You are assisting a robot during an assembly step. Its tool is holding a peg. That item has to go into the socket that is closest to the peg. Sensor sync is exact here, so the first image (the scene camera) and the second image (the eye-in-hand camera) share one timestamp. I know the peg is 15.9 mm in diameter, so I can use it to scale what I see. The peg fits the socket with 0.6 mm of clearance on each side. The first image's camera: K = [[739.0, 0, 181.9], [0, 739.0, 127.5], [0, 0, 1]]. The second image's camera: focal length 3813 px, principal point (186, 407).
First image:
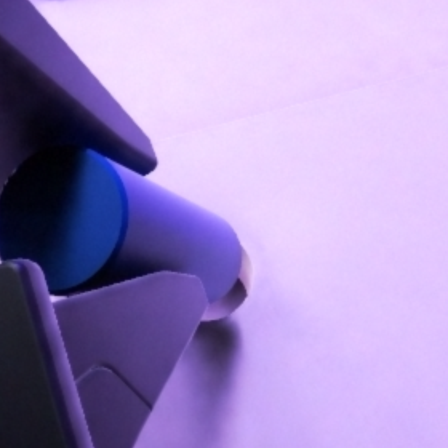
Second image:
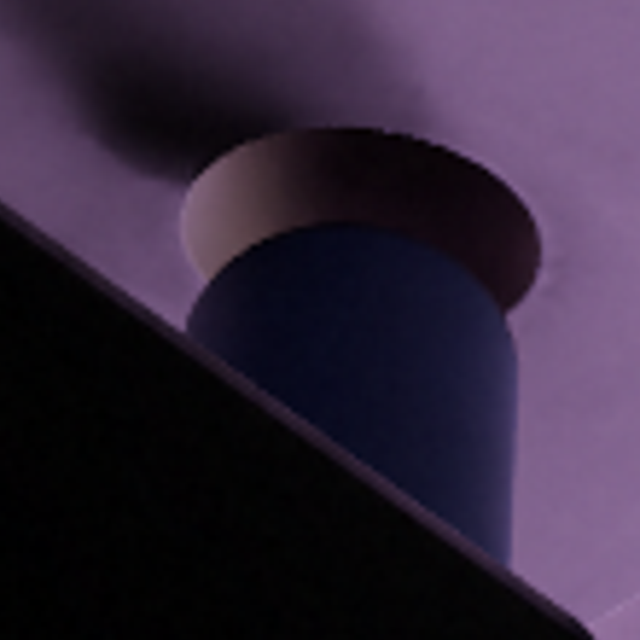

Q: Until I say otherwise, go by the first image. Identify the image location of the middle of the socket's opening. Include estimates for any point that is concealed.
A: (204, 272)
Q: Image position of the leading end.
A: (196, 257)
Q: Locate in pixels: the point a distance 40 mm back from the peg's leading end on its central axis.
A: (94, 228)
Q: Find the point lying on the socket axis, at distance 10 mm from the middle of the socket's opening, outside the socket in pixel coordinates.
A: (204, 247)
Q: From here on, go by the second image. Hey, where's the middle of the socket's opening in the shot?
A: (360, 243)
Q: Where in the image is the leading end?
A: (348, 370)
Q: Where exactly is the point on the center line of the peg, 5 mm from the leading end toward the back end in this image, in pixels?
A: (342, 421)
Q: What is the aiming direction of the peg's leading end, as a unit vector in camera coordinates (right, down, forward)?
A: [0.10, -0.48, 0.87]
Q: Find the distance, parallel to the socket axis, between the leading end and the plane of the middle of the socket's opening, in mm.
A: 9 mm
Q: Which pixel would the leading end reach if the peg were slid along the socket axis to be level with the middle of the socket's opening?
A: (367, 220)
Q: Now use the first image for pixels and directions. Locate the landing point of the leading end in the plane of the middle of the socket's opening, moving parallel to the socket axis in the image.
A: (196, 279)
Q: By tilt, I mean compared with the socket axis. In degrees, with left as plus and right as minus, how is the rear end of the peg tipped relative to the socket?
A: +17°
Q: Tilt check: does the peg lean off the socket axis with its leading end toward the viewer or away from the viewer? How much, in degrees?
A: away, 21°
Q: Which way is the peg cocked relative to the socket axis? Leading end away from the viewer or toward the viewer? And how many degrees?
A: away, 21°
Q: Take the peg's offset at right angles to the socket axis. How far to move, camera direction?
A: 1 mm away from the camera.
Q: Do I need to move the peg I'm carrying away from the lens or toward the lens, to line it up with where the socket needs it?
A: I need to move it away from the lens.
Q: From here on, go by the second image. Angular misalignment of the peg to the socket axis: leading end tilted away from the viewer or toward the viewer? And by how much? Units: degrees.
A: away, 26°
